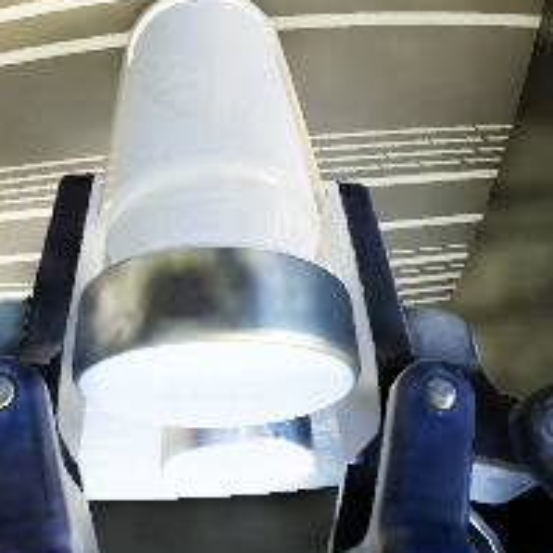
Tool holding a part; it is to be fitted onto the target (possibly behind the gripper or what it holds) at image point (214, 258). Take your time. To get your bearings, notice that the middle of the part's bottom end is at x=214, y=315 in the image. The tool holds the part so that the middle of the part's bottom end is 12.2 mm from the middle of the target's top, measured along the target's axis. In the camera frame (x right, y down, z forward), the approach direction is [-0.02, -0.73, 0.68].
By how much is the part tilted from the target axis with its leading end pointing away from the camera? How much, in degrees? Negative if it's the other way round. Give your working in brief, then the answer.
Leading end at x=214, y=315
10 mm back along its center line: x=216, y=372
If it were straight, that would be at x=217, y=368
The difference has a component of 4.6 px away from the camera
At about 3.04 px/mm, that's 4.6 / 3.04 = 1.5 mm
Its tail end leans asin(1.5 / 10) = 9° that way, so its leading end points toward the camera
=> -9

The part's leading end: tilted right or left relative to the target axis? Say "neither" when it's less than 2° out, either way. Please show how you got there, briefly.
Leading end at x=214, y=315
10 mm back along its center line: x=216, y=372
If it were straight, that would be at x=217, y=368
The difference has a component of 1.5 px left
At about 6.48 px/mm, that's 1.5 / 6.48 = 0.2 mm
Its tail end leans asin(0.2 / 10) = 1° that way, so its leading end points right
=> neither

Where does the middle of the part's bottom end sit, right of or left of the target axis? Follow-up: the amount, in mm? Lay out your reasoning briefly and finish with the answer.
Leading end at x=214, y=315, target at x=214, y=258
Gap along the axis ≈ 12.2 mm
Pushed straight on, it lands at x=211, y=258
Its miss has a component of 2.6 px left
Scale that way ≈ 5.62 px/mm
Offset = 2.6 / 5.62 = 0.5 mm
=> left, 0.5 mm

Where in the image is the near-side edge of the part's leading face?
x=209, y=240

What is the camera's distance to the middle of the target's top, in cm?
9.6 cm

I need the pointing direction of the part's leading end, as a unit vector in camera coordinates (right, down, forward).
[-0.01, -0.83, 0.56]
